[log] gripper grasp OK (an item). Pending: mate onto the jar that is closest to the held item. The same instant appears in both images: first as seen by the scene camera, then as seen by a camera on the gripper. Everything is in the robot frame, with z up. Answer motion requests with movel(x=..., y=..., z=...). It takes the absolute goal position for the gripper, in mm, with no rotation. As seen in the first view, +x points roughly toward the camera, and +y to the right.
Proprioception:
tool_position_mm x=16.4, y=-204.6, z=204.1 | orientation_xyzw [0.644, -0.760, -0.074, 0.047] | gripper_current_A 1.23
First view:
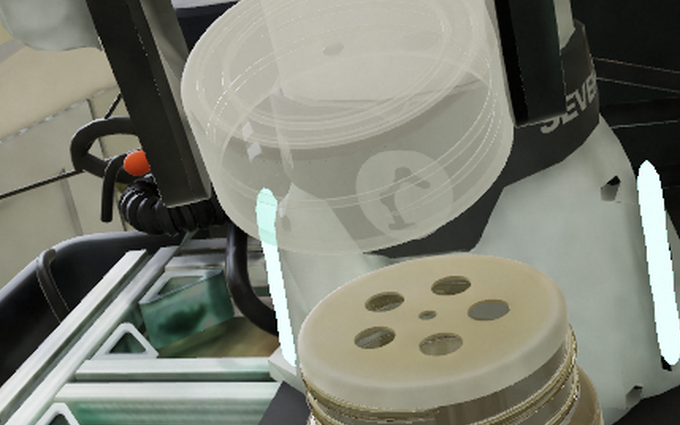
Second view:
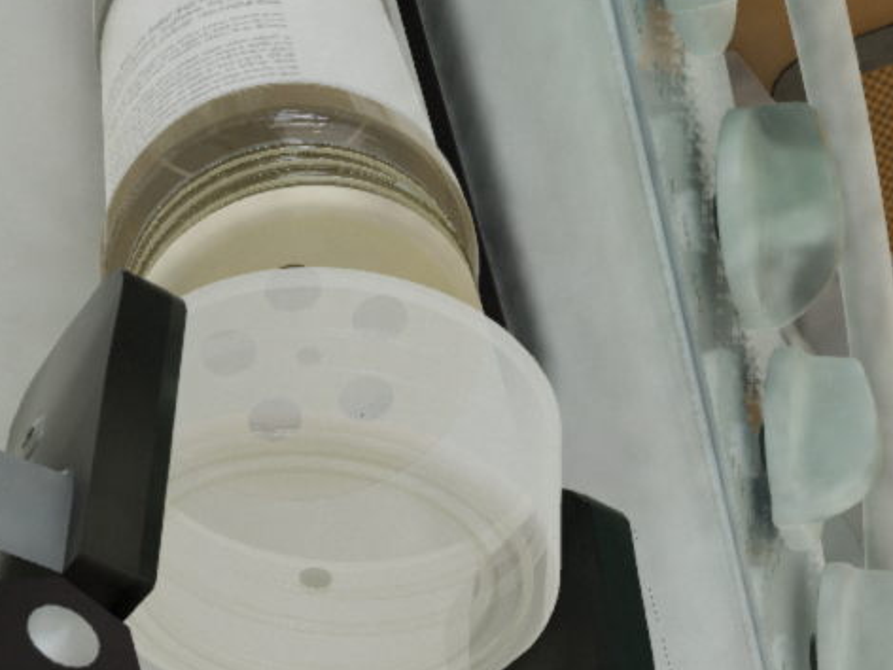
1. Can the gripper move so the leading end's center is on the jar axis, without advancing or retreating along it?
movel(x=23.4, y=-201.3, z=204.1)
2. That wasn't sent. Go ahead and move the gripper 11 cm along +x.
movel(x=126.4, y=-204.6, z=204.1)
